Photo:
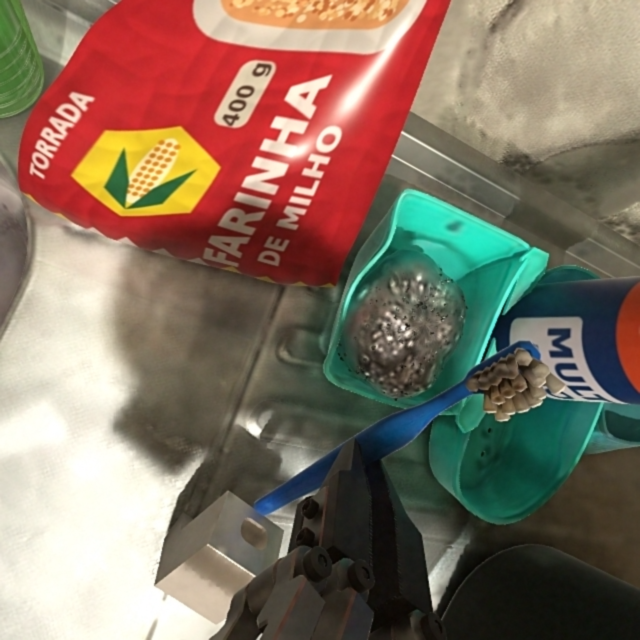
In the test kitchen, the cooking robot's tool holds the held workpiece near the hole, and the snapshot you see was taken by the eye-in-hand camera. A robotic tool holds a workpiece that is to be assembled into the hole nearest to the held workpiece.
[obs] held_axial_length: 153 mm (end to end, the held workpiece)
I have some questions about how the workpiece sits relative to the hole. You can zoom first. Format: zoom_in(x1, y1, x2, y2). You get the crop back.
zoom_in(210, 460, 320, 570)
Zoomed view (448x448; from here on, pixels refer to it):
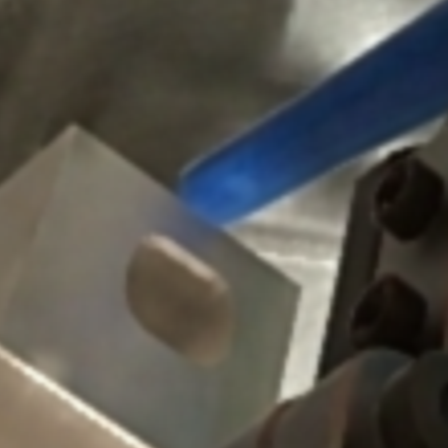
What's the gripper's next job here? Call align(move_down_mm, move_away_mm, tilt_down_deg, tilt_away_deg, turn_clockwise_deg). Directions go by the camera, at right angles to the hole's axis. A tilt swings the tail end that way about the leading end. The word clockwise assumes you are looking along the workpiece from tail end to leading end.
align(7.6, -10.1, -5, 11, 0)
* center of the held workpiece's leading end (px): [201, 200]
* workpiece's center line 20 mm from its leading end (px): [293, 147]
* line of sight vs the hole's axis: 44°
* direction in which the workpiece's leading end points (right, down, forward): [-0.61, 0.57, 0.55]
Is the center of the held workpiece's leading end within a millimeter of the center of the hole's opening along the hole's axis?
yes
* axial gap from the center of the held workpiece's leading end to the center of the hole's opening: 0.6 mm
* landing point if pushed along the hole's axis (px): [198, 202]
